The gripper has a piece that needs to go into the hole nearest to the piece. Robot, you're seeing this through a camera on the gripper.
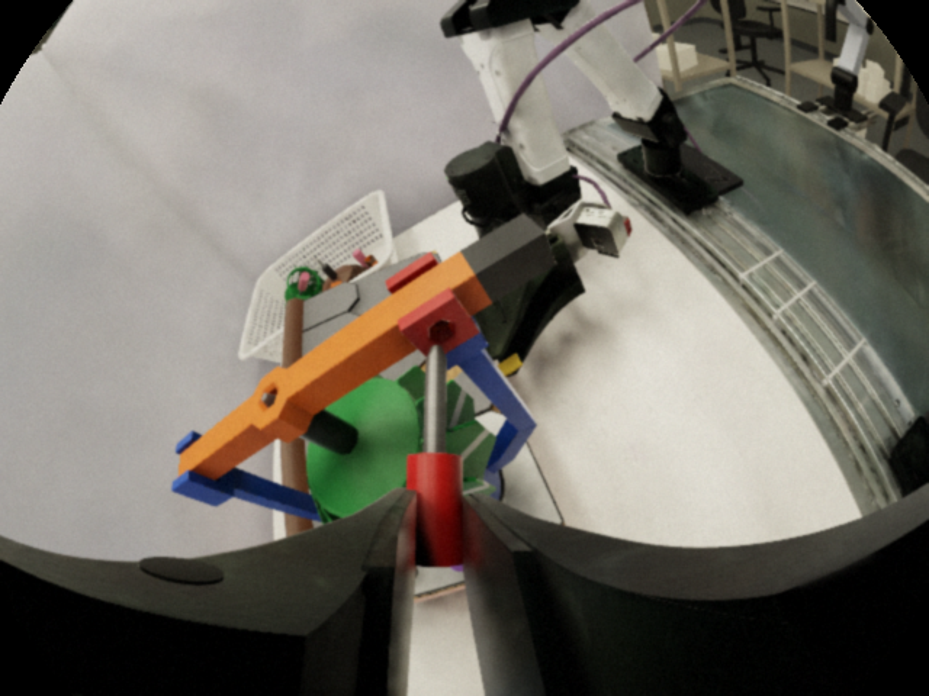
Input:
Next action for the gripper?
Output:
Swing the piece's back end 21.0° to the right and 13.4° toward the viewer, pivoting on its leading end. Shift the piece 3.0 mm to the right and 2.3 mm toward the viewer. Then push it straight in.
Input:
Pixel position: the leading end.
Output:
[436, 347]
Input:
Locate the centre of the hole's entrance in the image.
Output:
[441, 332]
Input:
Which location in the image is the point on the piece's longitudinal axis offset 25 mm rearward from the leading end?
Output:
[434, 431]
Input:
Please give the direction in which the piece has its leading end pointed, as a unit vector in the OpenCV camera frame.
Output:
[-0.01, -0.90, 0.44]
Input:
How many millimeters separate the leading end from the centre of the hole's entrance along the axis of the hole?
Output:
2.6 mm
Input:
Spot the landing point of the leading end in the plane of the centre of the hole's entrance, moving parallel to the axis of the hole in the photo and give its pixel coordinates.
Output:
[434, 340]
